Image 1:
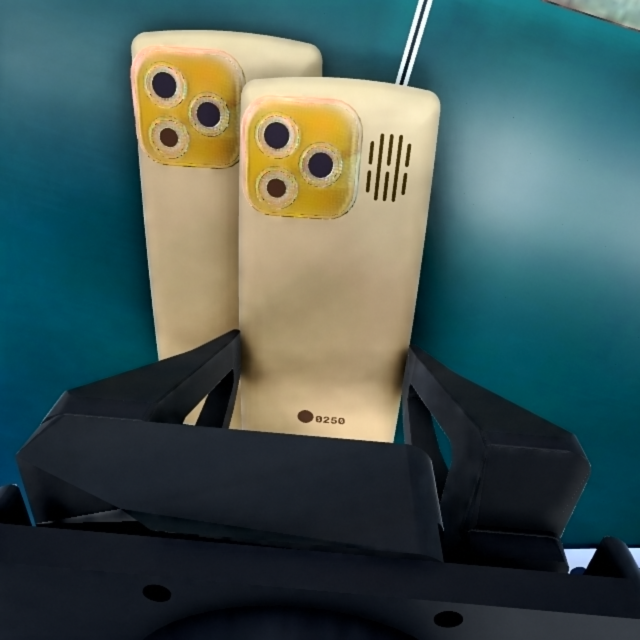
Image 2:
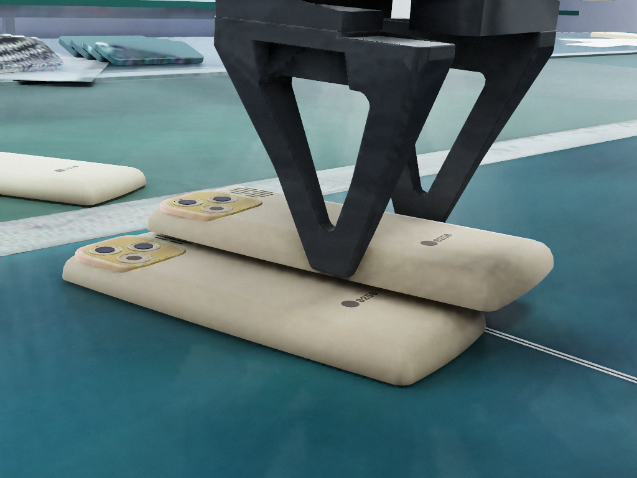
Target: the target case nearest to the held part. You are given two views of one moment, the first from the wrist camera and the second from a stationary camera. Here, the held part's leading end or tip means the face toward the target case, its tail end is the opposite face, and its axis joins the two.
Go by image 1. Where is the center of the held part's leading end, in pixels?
[325, 312]

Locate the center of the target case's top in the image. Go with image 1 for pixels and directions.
[226, 274]

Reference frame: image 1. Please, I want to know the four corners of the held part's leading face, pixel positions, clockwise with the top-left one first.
[233, 71], [449, 85], [388, 475], [243, 463]

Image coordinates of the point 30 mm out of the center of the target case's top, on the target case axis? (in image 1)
[203, 320]

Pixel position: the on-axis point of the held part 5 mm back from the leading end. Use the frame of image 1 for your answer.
[325, 320]

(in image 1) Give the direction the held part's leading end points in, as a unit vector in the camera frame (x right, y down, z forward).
[0.06, -0.48, 0.88]

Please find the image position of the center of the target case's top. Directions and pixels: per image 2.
[260, 273]

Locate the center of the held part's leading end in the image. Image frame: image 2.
[339, 246]

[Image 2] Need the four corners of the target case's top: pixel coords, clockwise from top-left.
[63, 251], [158, 223], [475, 297], [407, 344]

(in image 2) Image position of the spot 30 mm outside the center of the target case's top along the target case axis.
[262, 181]

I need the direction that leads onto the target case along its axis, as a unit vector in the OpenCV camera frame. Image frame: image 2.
[-0.04, 0.96, 0.28]

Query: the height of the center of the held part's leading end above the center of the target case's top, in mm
3.4

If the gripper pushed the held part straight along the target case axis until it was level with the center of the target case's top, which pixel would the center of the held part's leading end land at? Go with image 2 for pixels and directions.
[339, 256]

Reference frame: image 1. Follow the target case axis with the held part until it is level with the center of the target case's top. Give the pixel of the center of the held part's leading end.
[326, 307]

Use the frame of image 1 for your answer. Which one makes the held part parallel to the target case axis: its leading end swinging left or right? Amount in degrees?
1 deg left

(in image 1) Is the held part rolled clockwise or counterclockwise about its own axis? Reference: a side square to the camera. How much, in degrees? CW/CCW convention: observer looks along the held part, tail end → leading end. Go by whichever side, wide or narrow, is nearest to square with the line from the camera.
2 deg counterclockwise

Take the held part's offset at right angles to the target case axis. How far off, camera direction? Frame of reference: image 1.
2.4 mm too far from the camera.

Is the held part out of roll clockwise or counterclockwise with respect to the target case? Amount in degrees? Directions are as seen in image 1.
1 deg clockwise

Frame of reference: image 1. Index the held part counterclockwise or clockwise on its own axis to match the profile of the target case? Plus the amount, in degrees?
1 deg counterclockwise

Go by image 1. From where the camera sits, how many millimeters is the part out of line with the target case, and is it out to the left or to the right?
33.6 mm, to the right

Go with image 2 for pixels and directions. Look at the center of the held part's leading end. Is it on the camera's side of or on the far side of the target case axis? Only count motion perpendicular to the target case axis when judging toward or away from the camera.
far side

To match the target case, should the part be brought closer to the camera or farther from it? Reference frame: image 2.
Closer

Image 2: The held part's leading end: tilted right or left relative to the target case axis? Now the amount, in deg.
1 deg right

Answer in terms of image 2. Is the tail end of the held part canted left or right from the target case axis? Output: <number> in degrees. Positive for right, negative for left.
-1
